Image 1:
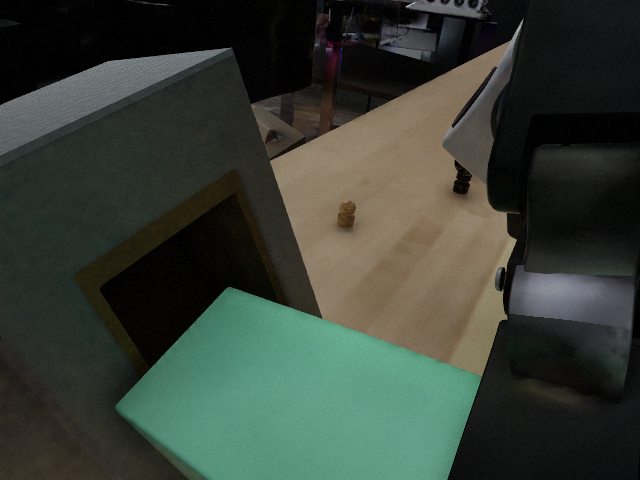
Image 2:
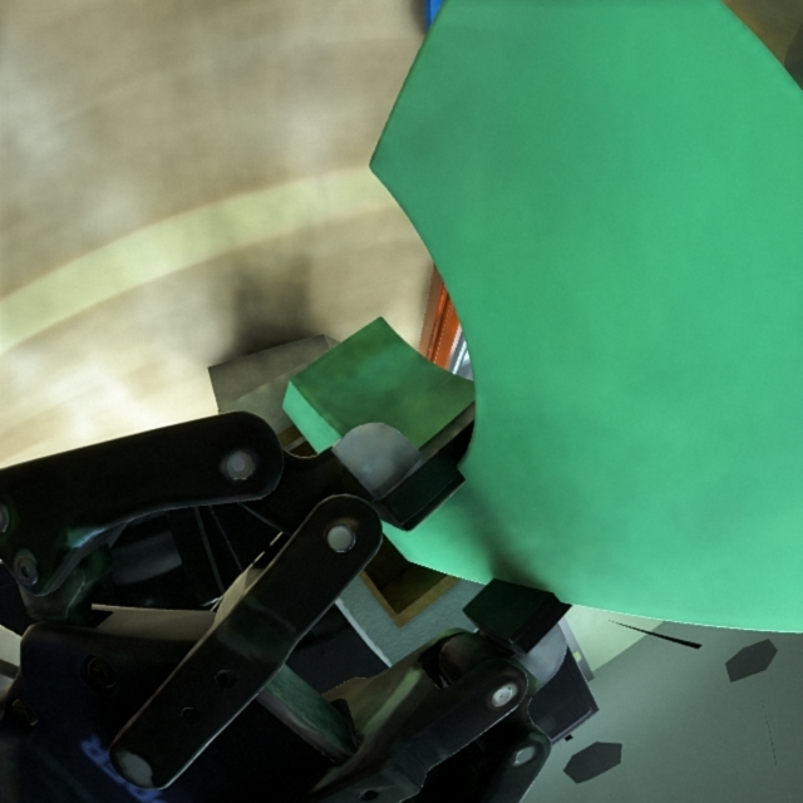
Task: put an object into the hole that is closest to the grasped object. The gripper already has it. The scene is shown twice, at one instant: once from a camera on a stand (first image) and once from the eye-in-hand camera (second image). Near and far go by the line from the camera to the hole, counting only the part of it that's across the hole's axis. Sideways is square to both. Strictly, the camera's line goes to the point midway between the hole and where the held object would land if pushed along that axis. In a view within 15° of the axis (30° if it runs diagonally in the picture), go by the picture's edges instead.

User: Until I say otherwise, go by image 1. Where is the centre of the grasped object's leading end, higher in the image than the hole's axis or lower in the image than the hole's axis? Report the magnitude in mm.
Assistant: lower, 14.8 mm
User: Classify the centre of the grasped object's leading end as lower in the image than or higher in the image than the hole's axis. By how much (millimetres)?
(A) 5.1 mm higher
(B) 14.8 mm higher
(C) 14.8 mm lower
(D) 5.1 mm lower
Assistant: C
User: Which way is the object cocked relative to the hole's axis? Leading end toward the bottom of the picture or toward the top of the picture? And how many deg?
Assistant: down, 1°
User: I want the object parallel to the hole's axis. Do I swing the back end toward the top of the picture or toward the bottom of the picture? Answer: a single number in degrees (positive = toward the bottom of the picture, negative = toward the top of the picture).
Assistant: 1
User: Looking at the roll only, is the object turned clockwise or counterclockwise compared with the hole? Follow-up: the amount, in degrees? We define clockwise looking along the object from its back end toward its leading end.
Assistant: counterclockwise, 6°
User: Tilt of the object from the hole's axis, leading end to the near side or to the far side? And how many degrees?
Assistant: near side, 1°
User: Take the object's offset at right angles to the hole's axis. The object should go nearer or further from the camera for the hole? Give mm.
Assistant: Nearer, 12.3 mm.
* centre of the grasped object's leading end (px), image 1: (241, 425)
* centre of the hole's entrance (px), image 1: (233, 353)
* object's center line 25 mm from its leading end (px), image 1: (311, 468)
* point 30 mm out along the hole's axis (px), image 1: (318, 396)
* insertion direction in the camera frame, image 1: [-0.76, -0.18, 0.62]
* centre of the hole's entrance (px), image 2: (381, 507)
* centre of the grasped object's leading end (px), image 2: (380, 456)
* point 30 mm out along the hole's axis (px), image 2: (410, 507)
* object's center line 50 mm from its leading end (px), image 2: (434, 434)
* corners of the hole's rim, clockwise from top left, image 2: (282, 447), (367, 396), (470, 556), (396, 616)
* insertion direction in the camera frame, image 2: [-0.35, 0.24, 0.90]
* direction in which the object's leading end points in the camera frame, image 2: [-0.34, 0.24, 0.91]
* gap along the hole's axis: 4.3 mm
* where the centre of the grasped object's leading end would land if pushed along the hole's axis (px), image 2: (376, 458)
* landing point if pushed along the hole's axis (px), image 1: (230, 418)
